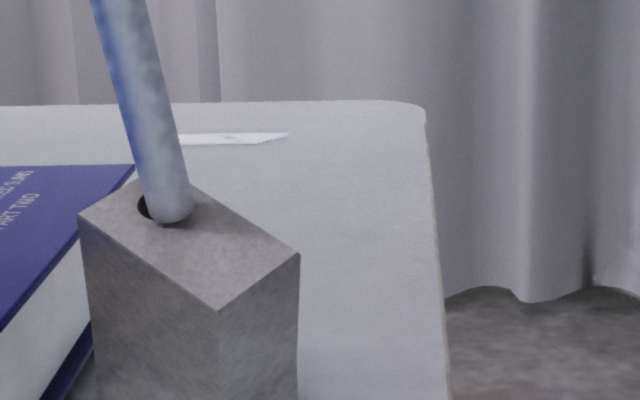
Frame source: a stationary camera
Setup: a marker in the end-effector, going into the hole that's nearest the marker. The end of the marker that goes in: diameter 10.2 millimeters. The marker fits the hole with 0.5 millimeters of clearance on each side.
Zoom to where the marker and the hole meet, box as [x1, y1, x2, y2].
[60, 60, 280, 280]
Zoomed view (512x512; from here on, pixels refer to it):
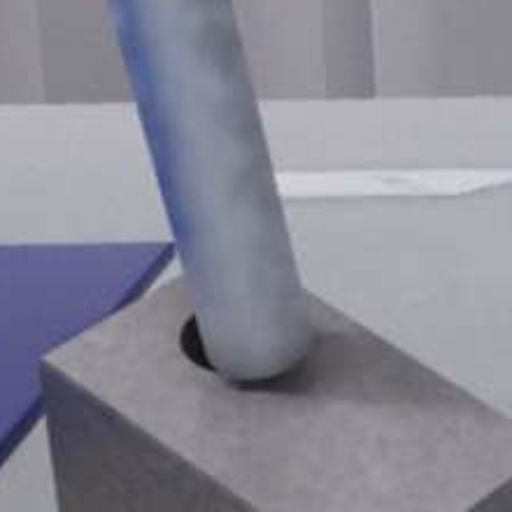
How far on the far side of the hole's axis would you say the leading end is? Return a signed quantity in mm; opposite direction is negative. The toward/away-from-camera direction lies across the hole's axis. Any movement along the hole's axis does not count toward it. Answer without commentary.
-3.2
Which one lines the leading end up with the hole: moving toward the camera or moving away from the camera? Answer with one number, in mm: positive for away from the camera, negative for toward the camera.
3.2
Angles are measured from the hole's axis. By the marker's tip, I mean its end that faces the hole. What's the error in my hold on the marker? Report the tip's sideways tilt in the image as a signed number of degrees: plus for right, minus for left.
8°
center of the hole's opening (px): (238, 336)
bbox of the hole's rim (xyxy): [179, 299, 296, 374]
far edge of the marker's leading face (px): (258, 313)
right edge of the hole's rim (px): (296, 332)
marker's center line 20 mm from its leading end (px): (217, 183)
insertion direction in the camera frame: [-0.04, 0.77, 0.64]
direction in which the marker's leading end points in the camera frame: [0.11, 0.74, 0.66]
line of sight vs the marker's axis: 50 deg
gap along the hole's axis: 1.2 mm
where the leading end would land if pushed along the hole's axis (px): (261, 356)
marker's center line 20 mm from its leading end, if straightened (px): (250, 179)
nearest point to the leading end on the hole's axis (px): (237, 327)
